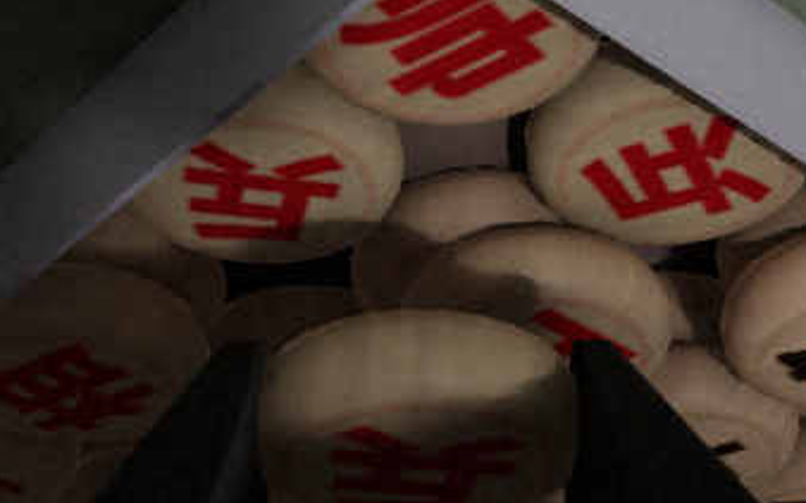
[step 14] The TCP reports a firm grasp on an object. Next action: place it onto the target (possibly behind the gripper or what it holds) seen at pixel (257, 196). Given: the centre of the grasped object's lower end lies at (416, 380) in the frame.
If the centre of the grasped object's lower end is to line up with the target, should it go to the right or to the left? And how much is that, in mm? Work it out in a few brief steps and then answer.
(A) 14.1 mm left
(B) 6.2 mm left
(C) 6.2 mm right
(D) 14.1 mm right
Leading end at (416, 380), target at (257, 196)
Gap along the axis ≈ 21.0 mm
Pushed straight on, it lands at (413, 171)
Its miss has a component of 155.0 px to the right
Scale that way ≈ 11.0 px/mm
Offset = 155.0 / 11.0 = 14.1 mm
Answer: A
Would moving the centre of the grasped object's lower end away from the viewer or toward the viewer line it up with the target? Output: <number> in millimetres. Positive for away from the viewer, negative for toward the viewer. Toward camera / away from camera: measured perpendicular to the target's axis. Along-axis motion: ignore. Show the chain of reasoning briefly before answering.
Leading end at (416, 380), target at (257, 196)
Gap along the axis ≈ 21.0 mm
Pushed straight on, it lands at (413, 171)
Its miss has a component of 29.2 px toward the viewer
Scale that way ≈ 6.59 px/mm
Offset = 29.2 / 6.59 = 4.4 mm
Answer: +4.4
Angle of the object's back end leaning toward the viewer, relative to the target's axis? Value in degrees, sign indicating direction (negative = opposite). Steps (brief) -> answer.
If it were straight, the object would be seen about 61° from end-on
It's seen about 61° from end-on
Its back end leans 61 - 61 = 0°
Answer: 0
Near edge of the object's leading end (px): (426, 295)
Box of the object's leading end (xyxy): [259, 296, 572, 451]
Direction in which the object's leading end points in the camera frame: [-0.01, -0.75, 0.66]
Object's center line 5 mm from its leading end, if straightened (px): (417, 437)
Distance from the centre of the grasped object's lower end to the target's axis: 14.8 mm
